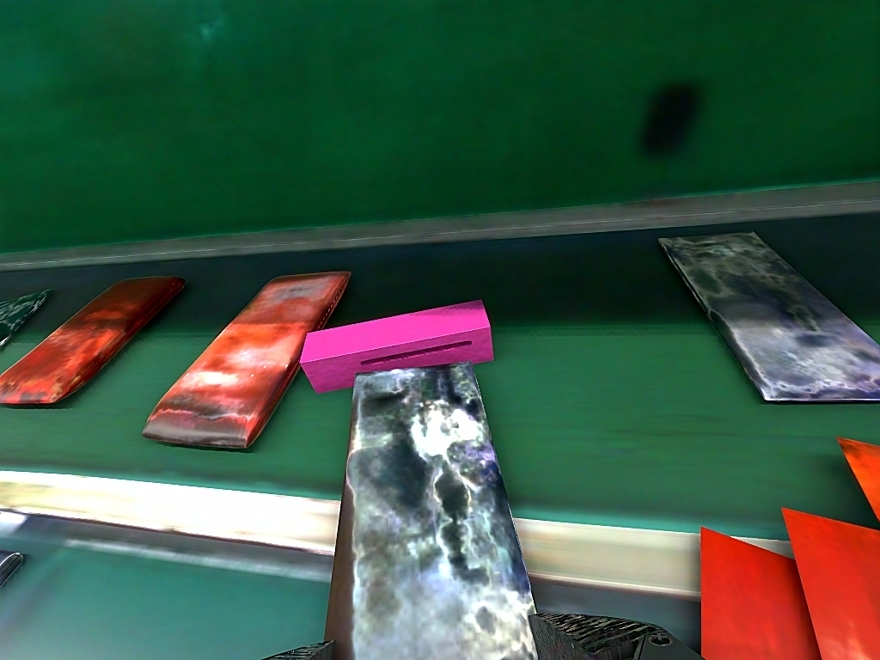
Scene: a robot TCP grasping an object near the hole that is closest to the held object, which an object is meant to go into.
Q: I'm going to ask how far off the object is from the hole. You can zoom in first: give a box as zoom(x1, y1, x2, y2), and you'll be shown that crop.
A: zoom(180, 130, 710, 660)
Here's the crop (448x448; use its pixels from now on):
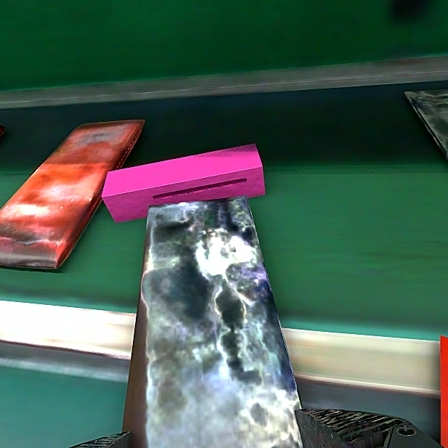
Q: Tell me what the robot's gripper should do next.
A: Swing the object's back end 3° farther from the camera, pivoting on its leading end. Roll it 7° counterclockwise, as seen from its back end. Shift the object 2 mm right and 2 mm closer to the camera. Then guide it straight in.
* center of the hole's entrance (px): (199,189)
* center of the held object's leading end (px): (198,200)
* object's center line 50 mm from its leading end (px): (201,249)
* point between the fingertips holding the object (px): (215,427)
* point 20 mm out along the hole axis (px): (200,206)
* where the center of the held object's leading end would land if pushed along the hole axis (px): (197,191)
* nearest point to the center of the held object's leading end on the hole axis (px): (200,198)
